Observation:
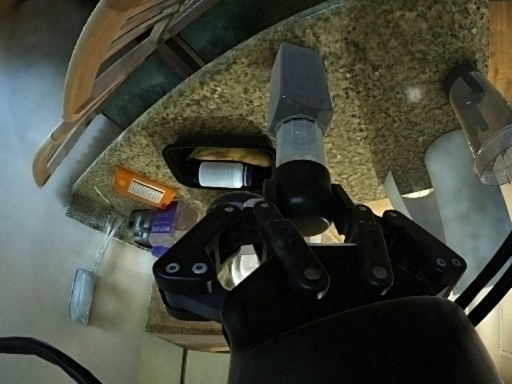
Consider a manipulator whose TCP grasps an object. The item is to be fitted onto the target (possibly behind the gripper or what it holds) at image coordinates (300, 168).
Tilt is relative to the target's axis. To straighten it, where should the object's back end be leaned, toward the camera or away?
It should be leaned away from the camera.
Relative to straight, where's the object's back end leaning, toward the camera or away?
It's leaning toward the camera.
